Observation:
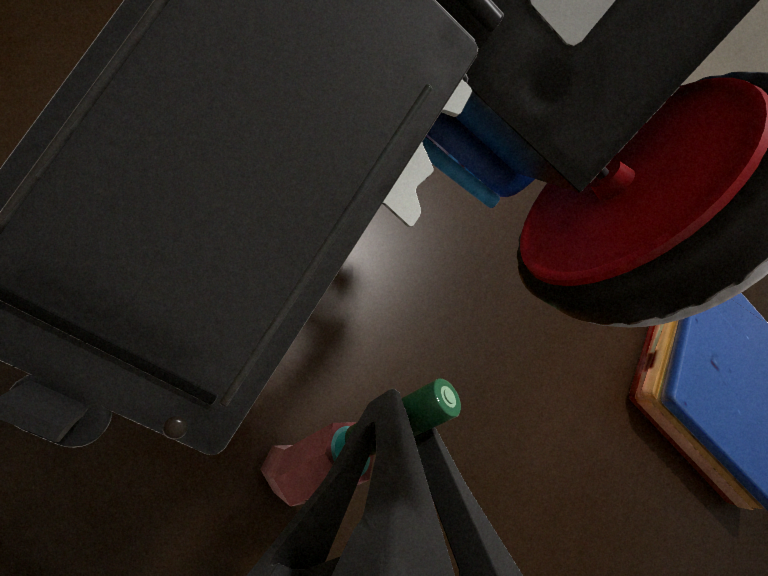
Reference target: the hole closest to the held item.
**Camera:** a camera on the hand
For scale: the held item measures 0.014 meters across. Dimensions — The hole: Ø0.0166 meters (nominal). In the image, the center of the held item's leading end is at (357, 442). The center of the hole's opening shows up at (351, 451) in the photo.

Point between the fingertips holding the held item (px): (398, 406)
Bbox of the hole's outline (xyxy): [334, 430, 366, 472]
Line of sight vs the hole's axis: 42°
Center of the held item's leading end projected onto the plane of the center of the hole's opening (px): (354, 444)

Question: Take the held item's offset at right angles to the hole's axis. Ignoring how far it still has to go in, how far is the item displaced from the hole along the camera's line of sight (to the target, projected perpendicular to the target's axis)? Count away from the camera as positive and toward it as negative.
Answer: +2.8 mm

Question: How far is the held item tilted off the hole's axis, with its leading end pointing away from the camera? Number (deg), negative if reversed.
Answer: -1

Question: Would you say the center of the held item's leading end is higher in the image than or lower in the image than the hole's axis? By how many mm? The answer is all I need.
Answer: Higher, 2.0 mm

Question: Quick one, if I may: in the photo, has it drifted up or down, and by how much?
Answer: Up, 2.0 mm
